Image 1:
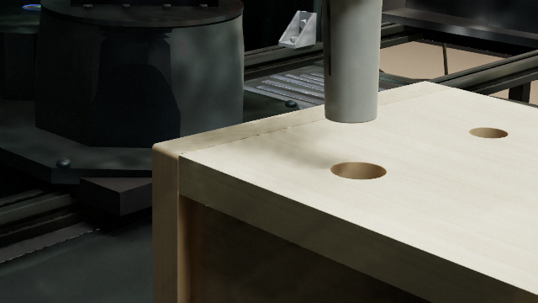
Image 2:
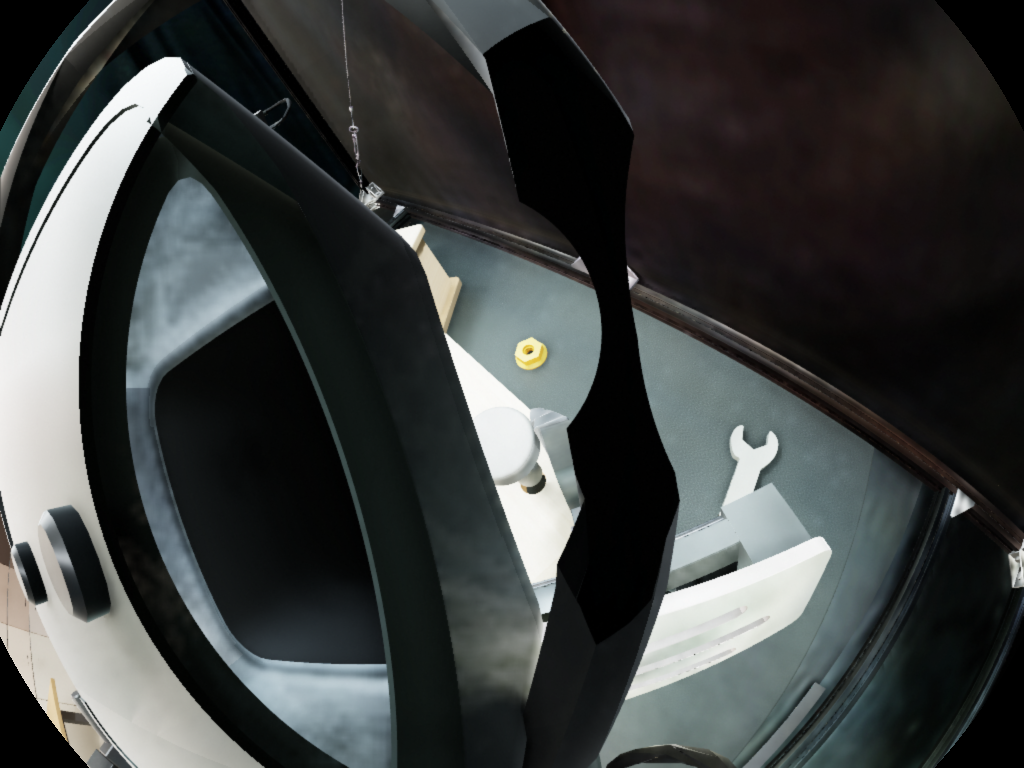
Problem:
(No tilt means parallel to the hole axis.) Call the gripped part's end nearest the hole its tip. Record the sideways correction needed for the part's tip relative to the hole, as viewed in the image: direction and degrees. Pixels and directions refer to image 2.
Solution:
Right, 2°

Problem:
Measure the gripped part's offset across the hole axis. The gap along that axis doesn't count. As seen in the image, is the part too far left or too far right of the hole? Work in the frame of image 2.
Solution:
Too far right

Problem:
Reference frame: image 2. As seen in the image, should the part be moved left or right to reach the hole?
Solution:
Left
